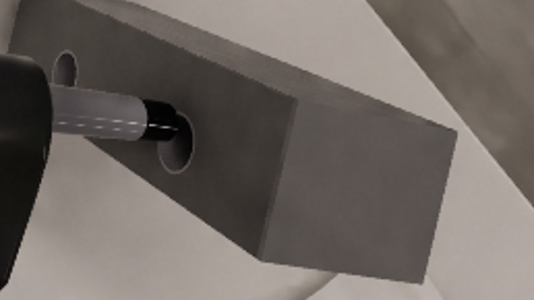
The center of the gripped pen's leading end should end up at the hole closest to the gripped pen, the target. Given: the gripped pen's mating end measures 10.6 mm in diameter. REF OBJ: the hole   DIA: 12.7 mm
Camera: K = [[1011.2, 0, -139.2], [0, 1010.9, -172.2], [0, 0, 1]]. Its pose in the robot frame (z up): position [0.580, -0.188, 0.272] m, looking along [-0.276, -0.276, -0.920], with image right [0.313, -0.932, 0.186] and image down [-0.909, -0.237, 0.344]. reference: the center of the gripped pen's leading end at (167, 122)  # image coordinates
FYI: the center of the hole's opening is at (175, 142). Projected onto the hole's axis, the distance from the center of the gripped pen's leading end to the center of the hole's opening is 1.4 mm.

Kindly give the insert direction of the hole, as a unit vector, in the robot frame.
[0.00, -1.00, 0.00]

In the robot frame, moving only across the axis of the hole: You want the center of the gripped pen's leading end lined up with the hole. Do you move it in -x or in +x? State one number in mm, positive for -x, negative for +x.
3

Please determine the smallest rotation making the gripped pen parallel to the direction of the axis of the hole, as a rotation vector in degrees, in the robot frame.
[-4, 0, -1]

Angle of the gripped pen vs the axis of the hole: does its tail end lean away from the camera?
no

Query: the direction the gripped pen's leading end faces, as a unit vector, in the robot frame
[0.02, -1.00, -0.07]

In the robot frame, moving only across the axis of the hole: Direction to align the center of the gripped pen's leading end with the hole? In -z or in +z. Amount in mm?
+z, 4 mm

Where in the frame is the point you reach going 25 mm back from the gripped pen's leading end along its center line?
(76, 111)

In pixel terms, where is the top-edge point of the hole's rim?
(178, 114)

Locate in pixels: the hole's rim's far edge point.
(159, 139)

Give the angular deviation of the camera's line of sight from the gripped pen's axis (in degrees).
52°

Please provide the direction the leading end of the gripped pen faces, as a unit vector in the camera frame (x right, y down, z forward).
[0.92, 0.20, 0.34]

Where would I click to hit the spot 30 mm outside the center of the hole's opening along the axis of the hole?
(62, 122)

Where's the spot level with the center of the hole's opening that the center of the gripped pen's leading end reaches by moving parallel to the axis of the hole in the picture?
(172, 123)
